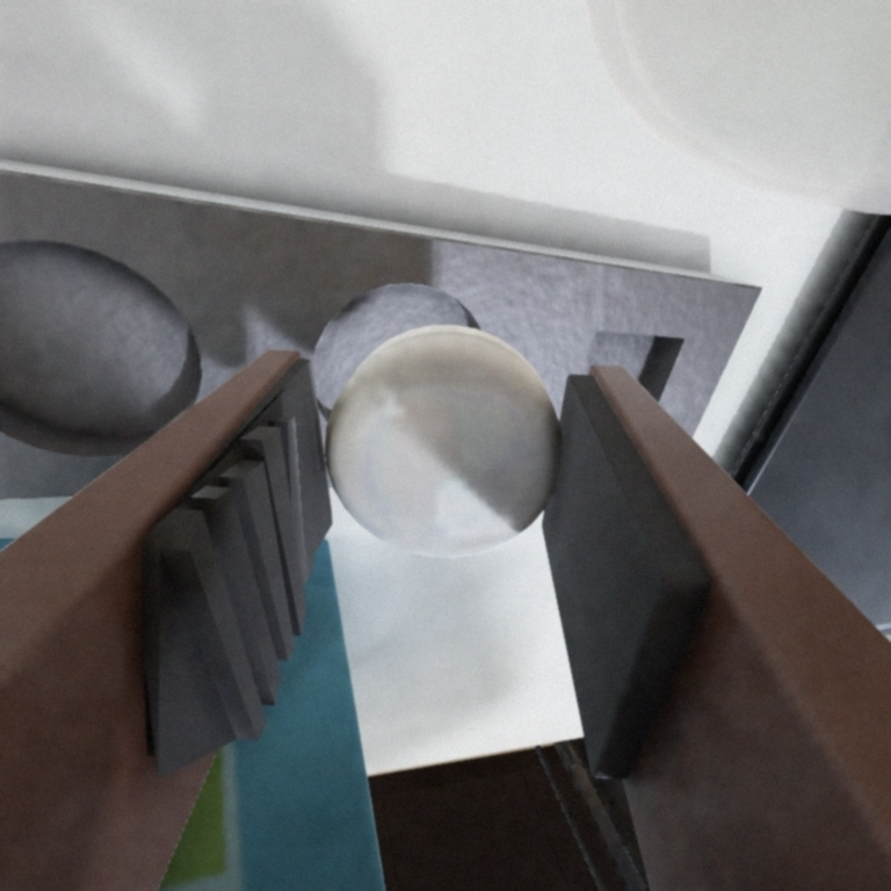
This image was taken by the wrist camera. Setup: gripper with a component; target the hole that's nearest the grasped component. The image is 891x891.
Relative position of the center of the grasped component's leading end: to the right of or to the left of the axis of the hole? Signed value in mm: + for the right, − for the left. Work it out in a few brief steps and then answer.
Leading end at [445, 430], hole at [404, 375]
Gap along the axis ≈ 29.1 mm
Pushed straight in, it lands at [401, 362]
Its miss has a component of 1.9 px to the left
Scale that way ≈ 4.84 px/mm
Offset = 1.9 / 4.84 = 0.4 mm
=> -0.4
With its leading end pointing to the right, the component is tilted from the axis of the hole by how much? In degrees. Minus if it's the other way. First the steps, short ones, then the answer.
Leading end at [445, 430]
10 mm back along its center line: [443, 458]
If it were straight, that would be at [468, 464]
The difference has a component of 24.1 px to the left
At about 7.18 px/mm, that's 24.1 / 7.18 = 3.4 mm
Its back end leans asin(3.4 / 10) = 20° that way, so its leading end points to the right
=> 20
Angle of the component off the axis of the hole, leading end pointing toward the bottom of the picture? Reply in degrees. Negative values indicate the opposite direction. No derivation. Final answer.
8
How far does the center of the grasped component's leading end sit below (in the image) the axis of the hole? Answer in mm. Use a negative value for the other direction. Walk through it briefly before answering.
Leading end at [445, 430], hole at [404, 375]
Gap along the axis ≈ 29.1 mm
Pushed straight in, it lands at [401, 362]
Its miss has a component of 14.1 px toward the top of the picture
Scale that way ≈ 4.62 px/mm
Offset = 14.1 / 4.62 = 3.1 mm
=> -3.1
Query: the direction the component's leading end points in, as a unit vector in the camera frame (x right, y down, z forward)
[0.03, -0.40, 0.91]
